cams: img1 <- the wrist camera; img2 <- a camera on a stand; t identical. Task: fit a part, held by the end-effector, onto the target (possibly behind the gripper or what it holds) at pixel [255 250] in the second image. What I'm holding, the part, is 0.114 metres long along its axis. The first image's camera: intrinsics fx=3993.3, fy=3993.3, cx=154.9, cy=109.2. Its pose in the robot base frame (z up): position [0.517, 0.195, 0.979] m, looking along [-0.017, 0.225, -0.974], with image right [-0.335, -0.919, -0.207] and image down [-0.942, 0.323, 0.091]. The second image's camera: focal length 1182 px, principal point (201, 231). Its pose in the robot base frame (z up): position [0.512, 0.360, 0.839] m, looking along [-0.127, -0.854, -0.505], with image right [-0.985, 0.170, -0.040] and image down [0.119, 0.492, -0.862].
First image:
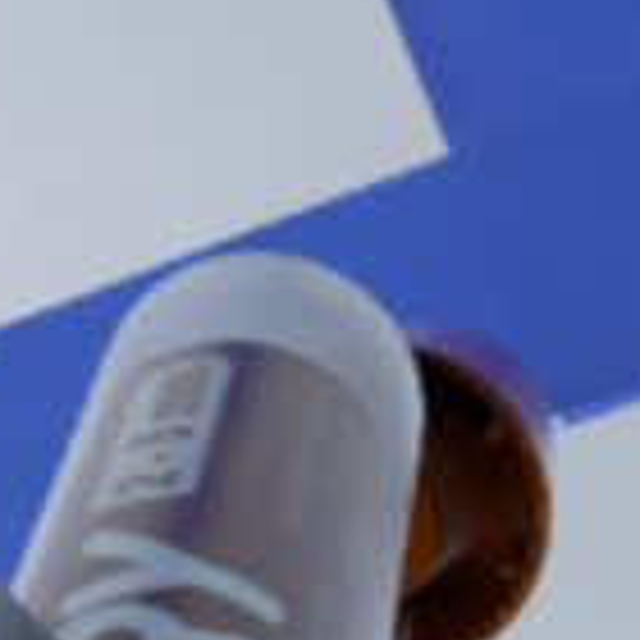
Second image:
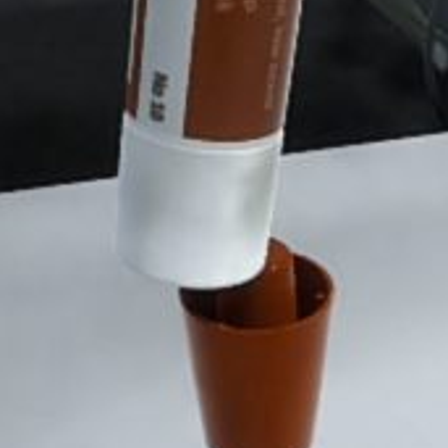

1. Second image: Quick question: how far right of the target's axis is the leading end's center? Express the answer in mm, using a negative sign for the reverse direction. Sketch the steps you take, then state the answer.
Leading end at (189, 252), target at (255, 250)
Gap along the axis ≈ 2.6 mm
Pushed straight on, it lands at (190, 271)
Its miss has a component of 66.2 px left
Scale that way ≈ 8.42 px/mm
Offset = 66.2 / 8.42 = 7.9 mm
Final answer: -7.9
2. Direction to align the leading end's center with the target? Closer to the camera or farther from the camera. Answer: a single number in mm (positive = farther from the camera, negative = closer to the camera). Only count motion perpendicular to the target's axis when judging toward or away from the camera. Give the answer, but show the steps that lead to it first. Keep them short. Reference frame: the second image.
The second image: leading end at (189, 252), target at (255, 250)
The first image: leading end at (260, 407), target at (365, 529)
Let g be the gap along the axis, d the offset away from the second image's camera, and s the offset to the right in the second image
s ≈ -7.9 mm
In the second image it looks -0.1 mm out along the axis: 0.85 g + 0.52 d + 0.02 s = -0.1
In the first image it looks -1.5 mm out along the axis: 0.25 g - 0.72 d + 0.65 s = -1.5
Solving: g = 2.6 mm, d = -4.1 mm
Final answer: 4.1
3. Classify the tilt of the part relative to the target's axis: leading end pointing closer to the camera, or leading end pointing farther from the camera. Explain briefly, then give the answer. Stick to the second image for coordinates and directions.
If it were straight, the part would be seen about 59° from end-on
It's seen about 63° from end-on
Its tail end leans 63 - 59 = 4° farther from the camera, so its leading end points closer to the camera
Final answer: Closer
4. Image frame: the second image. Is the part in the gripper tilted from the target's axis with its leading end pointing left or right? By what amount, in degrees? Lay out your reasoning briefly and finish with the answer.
Leading end at (189, 252)
20 mm back along its center line: (207, 88)
If it were straight, that would be at (180, 93)
The difference has a component of 26.5 px right
At about 9.23 px/mm, that's 26.5 / 9.23 = 2.9 mm
Its tail end leans asin(2.9 / 20) = 8° that way, so its leading end points left
Final answer: Left, 8°
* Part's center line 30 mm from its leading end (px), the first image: (210, 592)
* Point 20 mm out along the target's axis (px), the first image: (303, 606)
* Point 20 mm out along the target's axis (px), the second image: (252, 97)
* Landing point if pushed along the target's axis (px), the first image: (268, 399)
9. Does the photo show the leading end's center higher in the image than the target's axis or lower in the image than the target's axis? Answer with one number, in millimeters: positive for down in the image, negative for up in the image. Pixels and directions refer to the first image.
-7.0
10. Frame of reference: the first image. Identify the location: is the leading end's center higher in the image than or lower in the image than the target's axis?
Higher
